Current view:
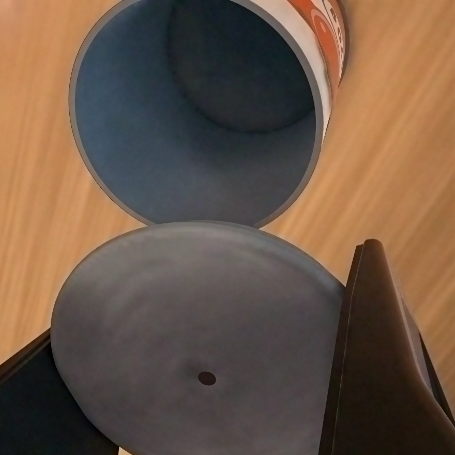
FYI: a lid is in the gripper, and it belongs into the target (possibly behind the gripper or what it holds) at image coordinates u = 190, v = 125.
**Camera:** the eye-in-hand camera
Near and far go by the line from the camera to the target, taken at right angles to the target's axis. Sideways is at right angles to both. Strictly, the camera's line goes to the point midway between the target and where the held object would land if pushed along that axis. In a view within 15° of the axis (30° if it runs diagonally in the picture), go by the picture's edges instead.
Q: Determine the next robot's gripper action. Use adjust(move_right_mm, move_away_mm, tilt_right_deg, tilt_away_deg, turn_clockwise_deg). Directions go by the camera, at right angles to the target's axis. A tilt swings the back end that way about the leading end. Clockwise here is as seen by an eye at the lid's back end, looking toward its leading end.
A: adjust(-19.8, -14.7, -2, 0, 0)

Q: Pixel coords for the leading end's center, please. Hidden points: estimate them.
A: (218, 343)

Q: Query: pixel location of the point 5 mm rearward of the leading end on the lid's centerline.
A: (210, 367)

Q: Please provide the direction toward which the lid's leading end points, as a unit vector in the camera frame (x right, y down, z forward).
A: [0.24, -0.54, 0.81]

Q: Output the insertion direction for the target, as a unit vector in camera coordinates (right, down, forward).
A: [0.27, -0.52, 0.81]

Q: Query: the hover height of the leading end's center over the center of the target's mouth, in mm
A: 29.2

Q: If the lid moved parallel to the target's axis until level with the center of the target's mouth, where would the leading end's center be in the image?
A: (254, 244)

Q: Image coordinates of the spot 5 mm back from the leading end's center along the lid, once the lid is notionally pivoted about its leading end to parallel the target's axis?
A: (209, 366)
